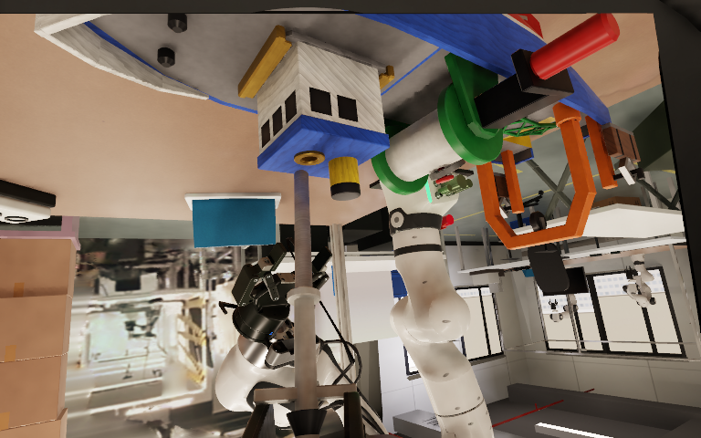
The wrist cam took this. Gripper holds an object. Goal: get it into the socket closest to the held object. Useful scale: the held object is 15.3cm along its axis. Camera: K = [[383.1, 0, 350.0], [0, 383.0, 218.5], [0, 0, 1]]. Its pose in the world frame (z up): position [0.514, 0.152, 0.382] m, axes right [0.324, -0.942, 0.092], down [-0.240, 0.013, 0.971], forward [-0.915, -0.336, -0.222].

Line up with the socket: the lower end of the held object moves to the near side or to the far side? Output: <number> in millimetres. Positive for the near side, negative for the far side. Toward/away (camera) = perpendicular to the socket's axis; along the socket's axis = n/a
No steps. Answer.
+6
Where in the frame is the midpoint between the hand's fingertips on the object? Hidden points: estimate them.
[310, 420]
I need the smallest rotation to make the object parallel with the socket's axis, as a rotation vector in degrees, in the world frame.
[7, -20, 0]
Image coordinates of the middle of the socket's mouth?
[309, 160]
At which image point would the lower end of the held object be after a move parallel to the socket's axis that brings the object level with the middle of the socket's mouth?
[300, 164]
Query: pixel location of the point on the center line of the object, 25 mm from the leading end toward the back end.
[302, 208]
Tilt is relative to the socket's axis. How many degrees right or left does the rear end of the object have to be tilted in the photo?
2° right.
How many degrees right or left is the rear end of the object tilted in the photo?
2° left.
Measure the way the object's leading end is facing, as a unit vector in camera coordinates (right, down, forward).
[-0.09, -0.83, 0.56]
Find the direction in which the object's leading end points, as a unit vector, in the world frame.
[-0.34, -0.11, -0.93]
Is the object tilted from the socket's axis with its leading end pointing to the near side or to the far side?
Far side
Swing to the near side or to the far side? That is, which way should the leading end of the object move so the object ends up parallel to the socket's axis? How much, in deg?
21 degrees to the near side
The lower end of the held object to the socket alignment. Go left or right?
Right
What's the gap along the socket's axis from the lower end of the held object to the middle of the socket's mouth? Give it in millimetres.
5 mm
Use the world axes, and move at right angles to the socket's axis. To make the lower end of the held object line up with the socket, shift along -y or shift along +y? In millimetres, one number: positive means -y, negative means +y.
+4
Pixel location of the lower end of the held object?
[301, 172]
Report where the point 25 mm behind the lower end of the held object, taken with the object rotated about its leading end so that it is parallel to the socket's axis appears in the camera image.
[304, 215]
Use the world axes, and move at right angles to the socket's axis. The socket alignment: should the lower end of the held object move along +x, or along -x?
+x
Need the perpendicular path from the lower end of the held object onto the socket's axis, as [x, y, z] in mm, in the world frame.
[7.0, -3.5, 0.0]
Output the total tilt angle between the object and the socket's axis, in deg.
21
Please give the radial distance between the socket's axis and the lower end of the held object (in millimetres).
8
